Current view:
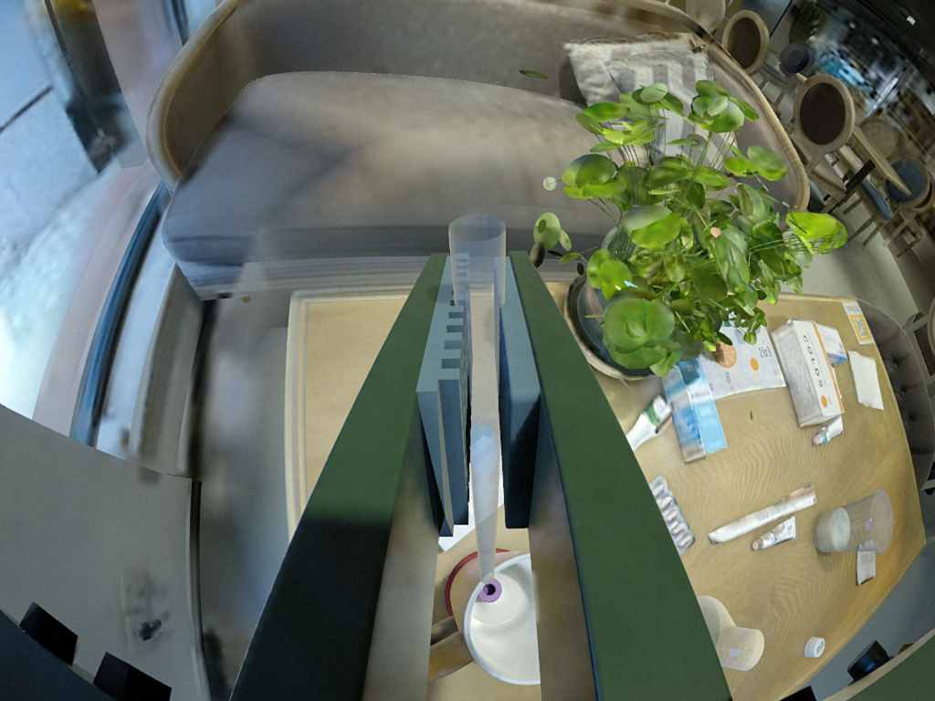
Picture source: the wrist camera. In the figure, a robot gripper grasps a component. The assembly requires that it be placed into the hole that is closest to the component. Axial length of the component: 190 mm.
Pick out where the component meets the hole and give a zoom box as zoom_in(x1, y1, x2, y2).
zoom_in(440, 530, 540, 630)
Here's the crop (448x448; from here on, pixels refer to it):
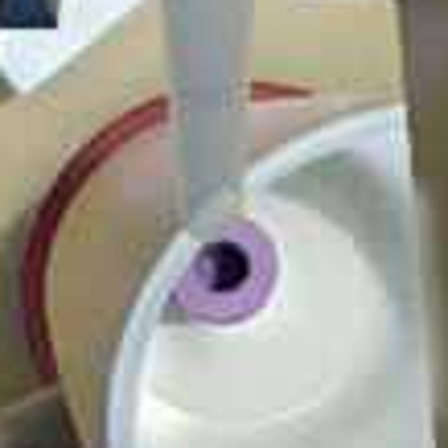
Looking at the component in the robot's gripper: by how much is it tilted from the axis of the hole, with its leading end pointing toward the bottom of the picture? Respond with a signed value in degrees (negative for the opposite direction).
+7.1
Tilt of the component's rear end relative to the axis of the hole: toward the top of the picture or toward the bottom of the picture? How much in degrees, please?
7.1° up
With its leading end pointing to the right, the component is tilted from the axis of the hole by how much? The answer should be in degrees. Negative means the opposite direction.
-0.8
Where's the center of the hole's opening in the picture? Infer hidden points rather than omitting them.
(221, 266)
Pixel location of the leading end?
(211, 213)
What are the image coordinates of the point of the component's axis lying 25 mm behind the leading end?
(210, 165)
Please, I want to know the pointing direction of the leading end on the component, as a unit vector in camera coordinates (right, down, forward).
[0.05, 0.69, 0.72]
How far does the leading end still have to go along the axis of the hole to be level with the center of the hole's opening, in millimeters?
Can't tell exactly when looking along the axis: roughly 88 to 122 mm. A look from the side would settle it.
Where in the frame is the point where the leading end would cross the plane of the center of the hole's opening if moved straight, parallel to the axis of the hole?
(222, 265)
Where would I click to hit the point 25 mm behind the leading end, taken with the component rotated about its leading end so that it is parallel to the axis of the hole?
(207, 194)
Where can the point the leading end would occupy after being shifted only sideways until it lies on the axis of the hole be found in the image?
(210, 215)
